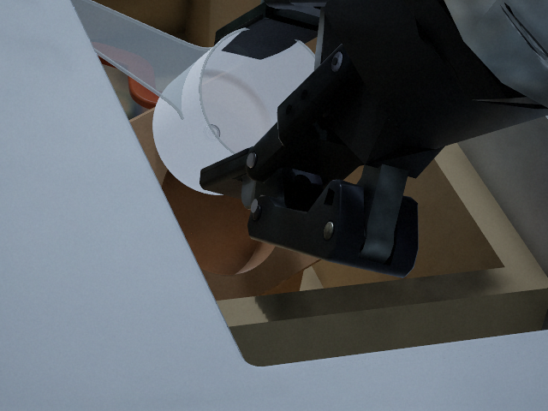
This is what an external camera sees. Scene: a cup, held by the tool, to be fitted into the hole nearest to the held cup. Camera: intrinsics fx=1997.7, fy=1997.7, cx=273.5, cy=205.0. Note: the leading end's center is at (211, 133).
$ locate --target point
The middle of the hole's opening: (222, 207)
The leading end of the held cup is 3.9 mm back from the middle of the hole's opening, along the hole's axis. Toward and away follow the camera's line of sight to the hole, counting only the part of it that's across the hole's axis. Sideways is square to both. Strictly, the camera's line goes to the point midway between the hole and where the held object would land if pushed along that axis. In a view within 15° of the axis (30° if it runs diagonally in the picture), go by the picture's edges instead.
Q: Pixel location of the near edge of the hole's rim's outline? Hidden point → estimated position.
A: (167, 233)

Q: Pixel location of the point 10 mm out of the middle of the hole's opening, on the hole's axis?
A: (235, 201)

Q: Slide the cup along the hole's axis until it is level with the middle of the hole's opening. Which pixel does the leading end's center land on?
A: (206, 135)

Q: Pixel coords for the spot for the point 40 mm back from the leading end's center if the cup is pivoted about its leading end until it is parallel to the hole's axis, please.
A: (265, 105)

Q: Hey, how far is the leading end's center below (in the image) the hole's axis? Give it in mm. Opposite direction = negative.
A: -24.7

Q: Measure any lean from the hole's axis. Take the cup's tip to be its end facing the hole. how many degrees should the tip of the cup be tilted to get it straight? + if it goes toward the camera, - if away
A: +3°

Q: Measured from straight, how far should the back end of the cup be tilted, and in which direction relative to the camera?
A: 3°, away from the camera

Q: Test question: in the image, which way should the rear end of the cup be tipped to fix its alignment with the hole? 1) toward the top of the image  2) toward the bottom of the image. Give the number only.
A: 2
